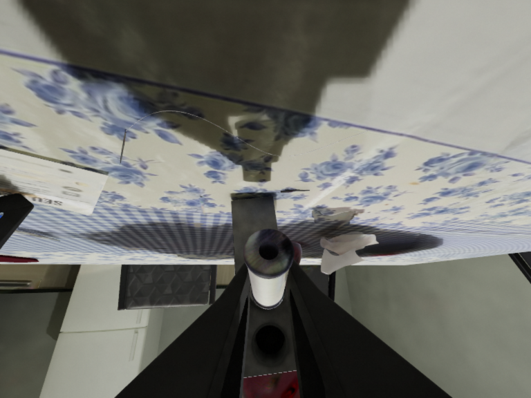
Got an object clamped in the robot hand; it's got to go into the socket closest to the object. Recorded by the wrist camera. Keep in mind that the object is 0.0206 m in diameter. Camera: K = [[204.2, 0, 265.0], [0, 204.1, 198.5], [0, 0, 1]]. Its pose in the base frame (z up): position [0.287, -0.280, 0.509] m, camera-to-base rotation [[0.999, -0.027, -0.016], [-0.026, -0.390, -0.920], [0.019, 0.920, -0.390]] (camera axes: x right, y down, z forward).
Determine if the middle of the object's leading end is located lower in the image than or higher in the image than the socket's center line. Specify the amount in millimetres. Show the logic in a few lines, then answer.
Leading end at (268, 291), socket at (264, 291)
Gap along the axis ≈ 24.0 mm
Pushed straight in, it lands at (268, 290)
Its miss has a component of 1.0 px up in the image
Scale that way ≈ 1.49 px/mm
Offset = 1.0 / 1.49 = 0.7 mm
Answer: 0.7 mm higher
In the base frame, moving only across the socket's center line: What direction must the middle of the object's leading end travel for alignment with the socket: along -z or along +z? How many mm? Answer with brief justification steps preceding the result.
Move right ≈ -3.0 mm, along [1.00, 0.00, 0.02]
Move down in the image ≈ 0.7 mm, along [-0.02, 0.00, 1.00]
z: -3.0 × 0.02 + 0.7 × 1.0 = 0.6 mm
Answer: 0.6 mm +z
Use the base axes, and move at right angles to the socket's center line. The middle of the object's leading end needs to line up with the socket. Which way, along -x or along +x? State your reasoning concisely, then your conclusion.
Move right ≈ -3.0 mm, along [1.00, 0.00, 0.02]
Move down in the image ≈ 0.7 mm, along [-0.02, 0.00, 1.00]
x: -3.0 × 1.0 + 0.7 × -0.02 = -3.0 mm
Answer: -x
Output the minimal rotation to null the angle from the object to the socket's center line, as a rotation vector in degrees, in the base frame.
[16, 0, 1]
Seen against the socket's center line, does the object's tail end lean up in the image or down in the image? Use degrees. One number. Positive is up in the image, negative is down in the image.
16
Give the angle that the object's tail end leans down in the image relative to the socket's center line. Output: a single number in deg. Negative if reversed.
-16
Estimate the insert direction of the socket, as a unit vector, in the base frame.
[0.00, -1.00, 0.00]
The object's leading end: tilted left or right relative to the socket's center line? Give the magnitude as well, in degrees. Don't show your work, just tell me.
1° left
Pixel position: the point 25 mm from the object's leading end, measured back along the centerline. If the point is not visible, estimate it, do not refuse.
(268, 278)
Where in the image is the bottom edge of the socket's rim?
(264, 307)
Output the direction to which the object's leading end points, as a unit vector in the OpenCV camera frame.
[0.00, 0.63, 0.78]
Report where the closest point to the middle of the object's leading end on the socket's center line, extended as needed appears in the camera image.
(263, 292)
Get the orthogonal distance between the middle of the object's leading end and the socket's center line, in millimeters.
3.1
